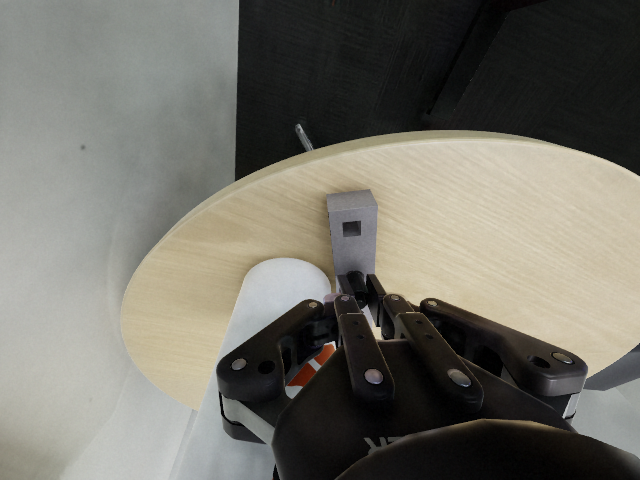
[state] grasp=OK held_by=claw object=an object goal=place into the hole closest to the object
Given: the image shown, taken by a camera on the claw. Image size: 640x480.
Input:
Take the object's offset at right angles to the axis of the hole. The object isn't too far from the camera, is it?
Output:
No, it isn't.
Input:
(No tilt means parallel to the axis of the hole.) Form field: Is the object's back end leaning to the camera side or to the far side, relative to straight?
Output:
The back end leans 7° to the camera side.
